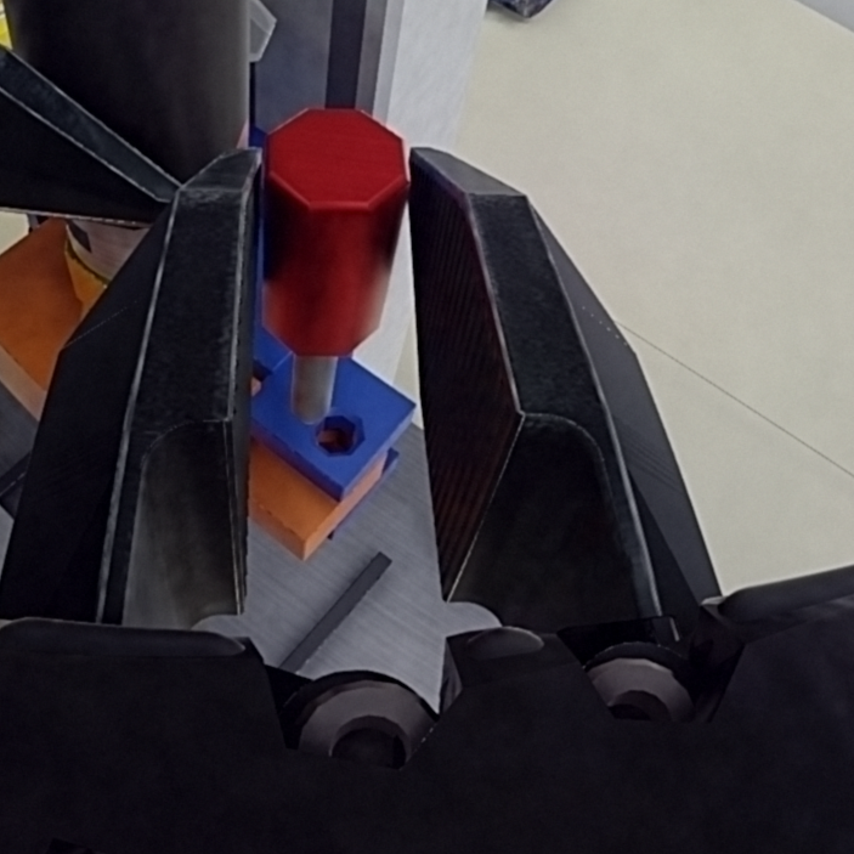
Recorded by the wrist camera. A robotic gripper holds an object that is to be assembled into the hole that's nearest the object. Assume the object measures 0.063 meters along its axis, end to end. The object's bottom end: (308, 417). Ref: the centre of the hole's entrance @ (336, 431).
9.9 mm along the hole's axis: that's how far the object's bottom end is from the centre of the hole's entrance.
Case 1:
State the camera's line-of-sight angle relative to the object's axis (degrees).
25.4
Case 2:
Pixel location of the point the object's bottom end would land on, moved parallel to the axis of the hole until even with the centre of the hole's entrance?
(306, 441)
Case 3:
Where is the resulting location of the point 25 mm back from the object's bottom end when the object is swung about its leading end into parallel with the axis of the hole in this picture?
(316, 339)
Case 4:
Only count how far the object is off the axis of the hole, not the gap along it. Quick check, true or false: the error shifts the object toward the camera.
True
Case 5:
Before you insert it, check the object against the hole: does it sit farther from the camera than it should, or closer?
Closer
